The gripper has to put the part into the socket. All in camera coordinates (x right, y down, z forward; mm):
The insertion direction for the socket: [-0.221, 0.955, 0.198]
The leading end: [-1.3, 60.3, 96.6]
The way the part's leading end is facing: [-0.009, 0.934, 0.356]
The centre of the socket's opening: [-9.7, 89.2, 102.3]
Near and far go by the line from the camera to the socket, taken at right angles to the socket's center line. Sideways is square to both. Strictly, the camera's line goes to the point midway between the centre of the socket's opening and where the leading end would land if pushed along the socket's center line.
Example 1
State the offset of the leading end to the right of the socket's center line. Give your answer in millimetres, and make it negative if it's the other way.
1.6
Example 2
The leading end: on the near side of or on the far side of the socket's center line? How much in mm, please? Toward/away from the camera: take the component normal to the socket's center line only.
far side, 0.5 mm
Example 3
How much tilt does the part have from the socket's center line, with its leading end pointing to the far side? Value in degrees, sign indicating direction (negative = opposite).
11
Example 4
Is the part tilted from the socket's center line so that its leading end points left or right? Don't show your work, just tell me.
right
